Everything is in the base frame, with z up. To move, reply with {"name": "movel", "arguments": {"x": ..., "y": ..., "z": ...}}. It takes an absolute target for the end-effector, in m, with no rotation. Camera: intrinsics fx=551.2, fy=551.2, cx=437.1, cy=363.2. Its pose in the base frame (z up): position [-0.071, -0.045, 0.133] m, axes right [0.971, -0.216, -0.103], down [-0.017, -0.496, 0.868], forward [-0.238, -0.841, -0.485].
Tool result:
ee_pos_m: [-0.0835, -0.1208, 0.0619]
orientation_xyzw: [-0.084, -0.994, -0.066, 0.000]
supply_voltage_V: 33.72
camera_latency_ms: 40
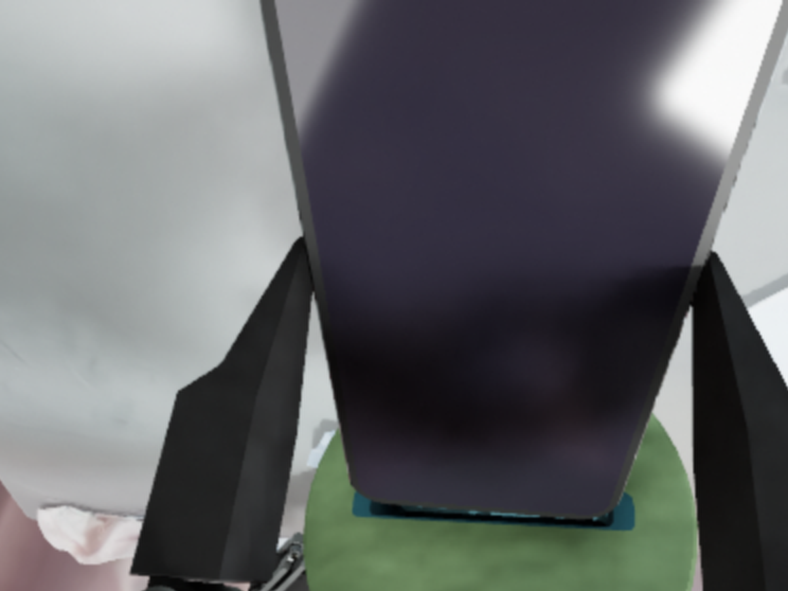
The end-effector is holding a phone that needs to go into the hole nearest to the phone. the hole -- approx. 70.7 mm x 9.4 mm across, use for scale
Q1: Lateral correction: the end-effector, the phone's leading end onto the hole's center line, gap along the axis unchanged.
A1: {"name": "movel", "arguments": {"x": -0.0839, "y": -0.1208, "z": 0.0599}}
